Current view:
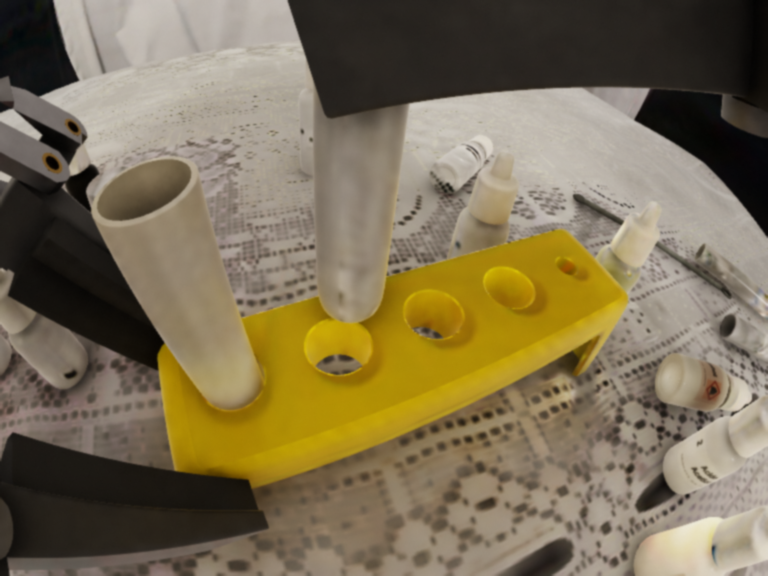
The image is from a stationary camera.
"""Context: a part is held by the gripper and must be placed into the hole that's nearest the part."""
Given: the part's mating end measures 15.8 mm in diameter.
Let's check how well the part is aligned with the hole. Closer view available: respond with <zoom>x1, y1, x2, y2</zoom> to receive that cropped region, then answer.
<zoom>140, 90, 540, 490</zoom>
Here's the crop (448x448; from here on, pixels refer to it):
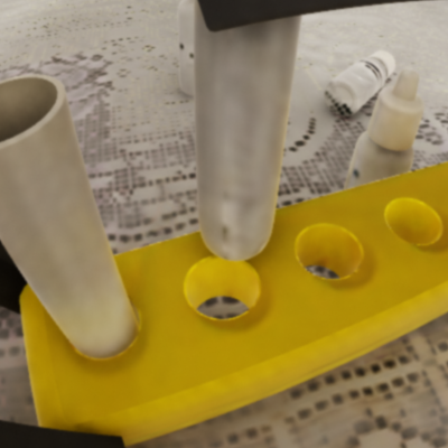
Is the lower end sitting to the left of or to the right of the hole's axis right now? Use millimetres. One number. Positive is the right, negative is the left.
3
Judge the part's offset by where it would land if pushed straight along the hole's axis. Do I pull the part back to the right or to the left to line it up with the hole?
left
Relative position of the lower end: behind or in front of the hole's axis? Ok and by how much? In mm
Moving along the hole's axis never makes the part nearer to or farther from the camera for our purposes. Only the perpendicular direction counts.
9 mm behind
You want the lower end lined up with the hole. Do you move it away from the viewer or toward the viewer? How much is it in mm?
9 mm toward
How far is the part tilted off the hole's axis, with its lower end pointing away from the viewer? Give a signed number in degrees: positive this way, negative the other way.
-5
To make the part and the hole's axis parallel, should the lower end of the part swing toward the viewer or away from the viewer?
away
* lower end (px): (235, 242)
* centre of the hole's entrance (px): (222, 285)
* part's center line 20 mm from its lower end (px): (238, 170)
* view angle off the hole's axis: 32°
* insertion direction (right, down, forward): [-0.09, 0.66, 0.75]
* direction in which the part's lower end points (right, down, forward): [-0.09, 0.72, 0.68]
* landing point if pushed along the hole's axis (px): (234, 254)
